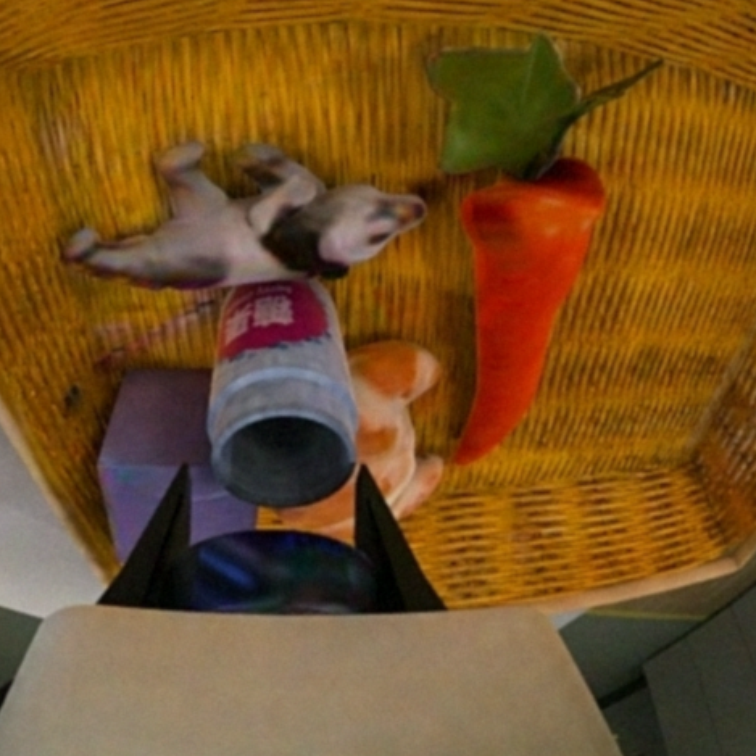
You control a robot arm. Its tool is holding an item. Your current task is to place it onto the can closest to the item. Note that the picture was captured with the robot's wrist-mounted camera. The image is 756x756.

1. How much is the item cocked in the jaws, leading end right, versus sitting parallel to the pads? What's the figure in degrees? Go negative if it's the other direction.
0
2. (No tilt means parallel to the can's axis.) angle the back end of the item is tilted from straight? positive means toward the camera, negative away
-4°
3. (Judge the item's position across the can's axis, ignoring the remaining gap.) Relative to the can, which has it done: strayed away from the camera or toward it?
away
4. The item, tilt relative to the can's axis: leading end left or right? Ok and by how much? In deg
1° right
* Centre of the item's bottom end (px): [272, 580]
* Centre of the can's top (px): [284, 464]
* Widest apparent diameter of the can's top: 146 px
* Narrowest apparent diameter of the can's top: 99 px
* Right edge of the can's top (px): [357, 462]
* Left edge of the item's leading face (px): [171, 578]
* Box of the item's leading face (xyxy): [170, 527, 374, 617]
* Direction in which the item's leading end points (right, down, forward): [0.04, -0.73, 0.68]
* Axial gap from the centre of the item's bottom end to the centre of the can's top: 33.0 mm
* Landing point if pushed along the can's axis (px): [271, 477]
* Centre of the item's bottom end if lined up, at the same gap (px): [287, 568]
